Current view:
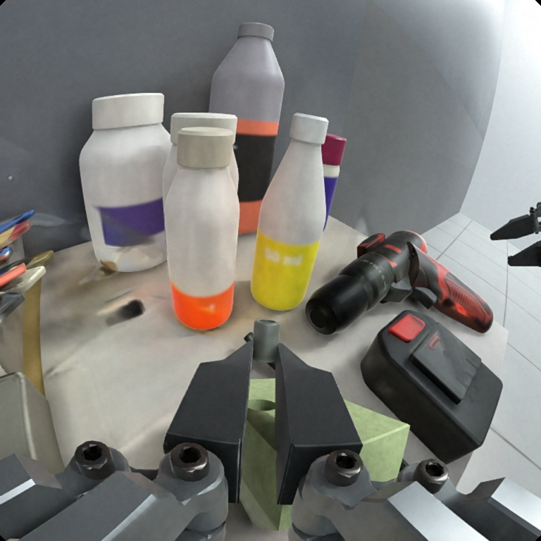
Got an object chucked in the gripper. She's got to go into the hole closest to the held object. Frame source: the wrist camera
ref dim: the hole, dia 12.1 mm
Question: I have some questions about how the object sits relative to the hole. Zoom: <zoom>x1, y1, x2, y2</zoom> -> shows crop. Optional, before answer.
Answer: <zoom>190, 280, 340, 430</zoom>
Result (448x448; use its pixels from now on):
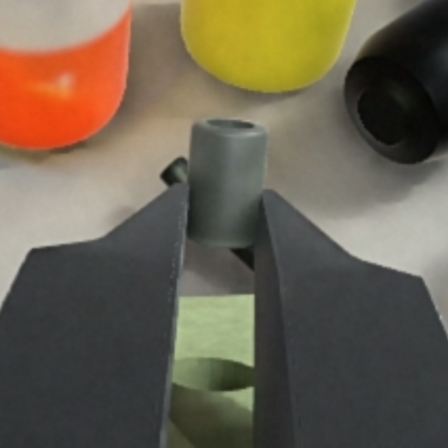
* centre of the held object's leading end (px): (220,237)
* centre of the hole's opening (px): (211,373)
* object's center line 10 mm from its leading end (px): (227,161)
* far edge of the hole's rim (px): (212,357)
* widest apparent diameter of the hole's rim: 100 px
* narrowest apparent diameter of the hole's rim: 34 px
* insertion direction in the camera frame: [-0.08, 0.98, -0.16]
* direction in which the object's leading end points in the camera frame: [-0.09, 1.00, -0.01]
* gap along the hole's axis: 16.5 mm
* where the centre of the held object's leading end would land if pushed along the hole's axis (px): (211,360)
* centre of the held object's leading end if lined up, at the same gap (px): (221,245)

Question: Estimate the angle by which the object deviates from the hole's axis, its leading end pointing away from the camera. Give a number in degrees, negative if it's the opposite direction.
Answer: 9

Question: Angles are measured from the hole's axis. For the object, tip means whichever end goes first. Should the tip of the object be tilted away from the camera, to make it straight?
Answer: No

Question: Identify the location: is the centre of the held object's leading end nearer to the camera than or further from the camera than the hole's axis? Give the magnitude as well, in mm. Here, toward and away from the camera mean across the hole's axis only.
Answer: further, 5.0 mm

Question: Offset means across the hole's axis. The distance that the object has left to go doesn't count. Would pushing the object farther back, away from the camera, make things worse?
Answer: Yes

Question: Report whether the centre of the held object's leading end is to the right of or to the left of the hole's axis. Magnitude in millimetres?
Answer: left, 0.2 mm
